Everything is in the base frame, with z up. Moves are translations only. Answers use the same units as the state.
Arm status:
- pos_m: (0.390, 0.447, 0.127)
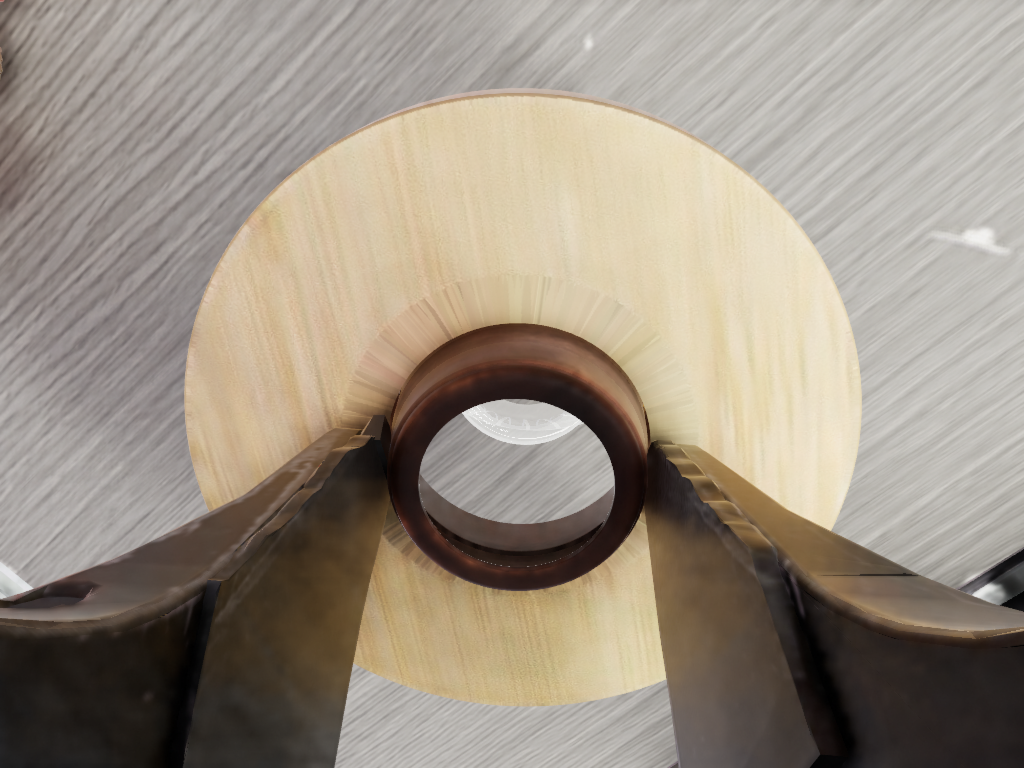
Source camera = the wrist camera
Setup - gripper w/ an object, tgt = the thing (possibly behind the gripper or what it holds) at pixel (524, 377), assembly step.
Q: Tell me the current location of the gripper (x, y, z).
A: (0.390, 0.447, 0.127)
